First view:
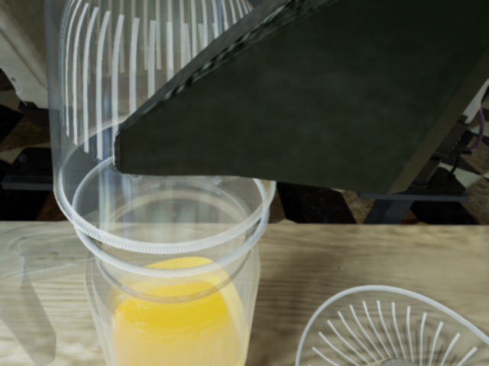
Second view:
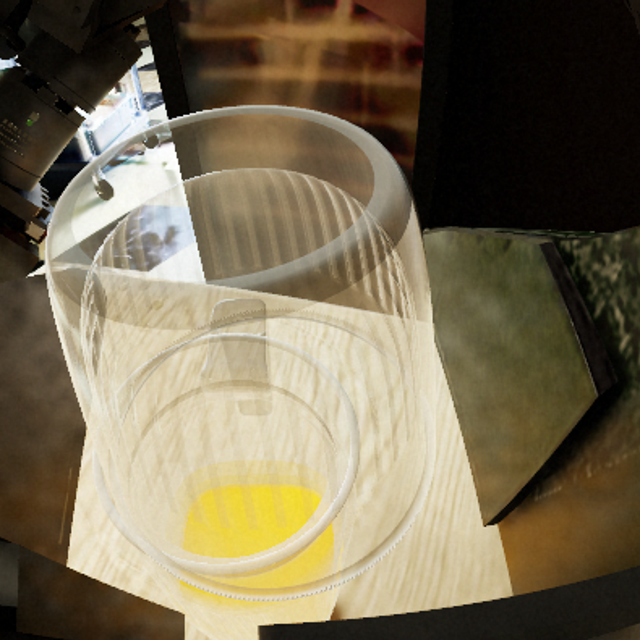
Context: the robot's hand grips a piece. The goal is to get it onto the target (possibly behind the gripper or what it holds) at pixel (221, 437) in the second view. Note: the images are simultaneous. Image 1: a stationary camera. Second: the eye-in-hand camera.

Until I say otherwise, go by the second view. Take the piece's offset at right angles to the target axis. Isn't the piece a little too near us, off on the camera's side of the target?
Yes
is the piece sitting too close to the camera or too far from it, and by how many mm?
too close to the camera, 4.0 mm
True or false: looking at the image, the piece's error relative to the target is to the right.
True
